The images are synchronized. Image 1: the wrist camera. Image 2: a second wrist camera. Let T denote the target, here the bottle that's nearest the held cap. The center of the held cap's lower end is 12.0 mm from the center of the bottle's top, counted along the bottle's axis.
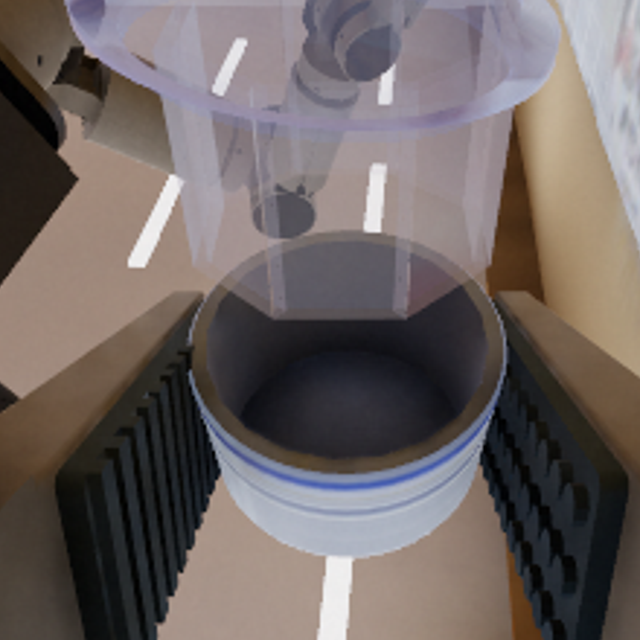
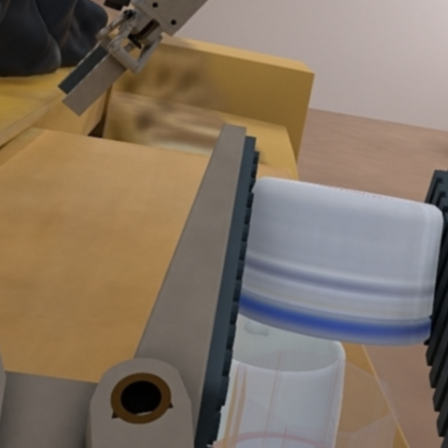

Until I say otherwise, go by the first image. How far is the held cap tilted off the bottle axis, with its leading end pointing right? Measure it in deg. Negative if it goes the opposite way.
0
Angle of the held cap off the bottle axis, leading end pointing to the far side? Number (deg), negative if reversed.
-12
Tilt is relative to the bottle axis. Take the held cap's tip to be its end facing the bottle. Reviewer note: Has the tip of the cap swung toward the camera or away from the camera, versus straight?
The tip has swung 12° toward the camera.
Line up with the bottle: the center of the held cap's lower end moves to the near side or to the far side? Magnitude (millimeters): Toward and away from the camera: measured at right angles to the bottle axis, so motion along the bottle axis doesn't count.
0.2 mm to the far side
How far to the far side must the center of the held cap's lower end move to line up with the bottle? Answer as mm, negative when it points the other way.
0.2
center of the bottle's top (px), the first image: (344, 234)
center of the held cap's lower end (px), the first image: (346, 339)
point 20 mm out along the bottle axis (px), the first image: (346, 395)
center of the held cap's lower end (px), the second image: (328, 318)
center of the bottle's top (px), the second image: (315, 389)
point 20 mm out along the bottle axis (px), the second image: (337, 270)
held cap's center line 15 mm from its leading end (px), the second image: (343, 225)
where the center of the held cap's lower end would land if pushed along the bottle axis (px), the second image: (314, 389)
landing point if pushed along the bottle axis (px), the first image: (344, 235)
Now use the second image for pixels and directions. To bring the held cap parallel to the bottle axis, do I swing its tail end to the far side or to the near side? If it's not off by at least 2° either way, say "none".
near side
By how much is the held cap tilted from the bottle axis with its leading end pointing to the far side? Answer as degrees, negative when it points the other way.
-12
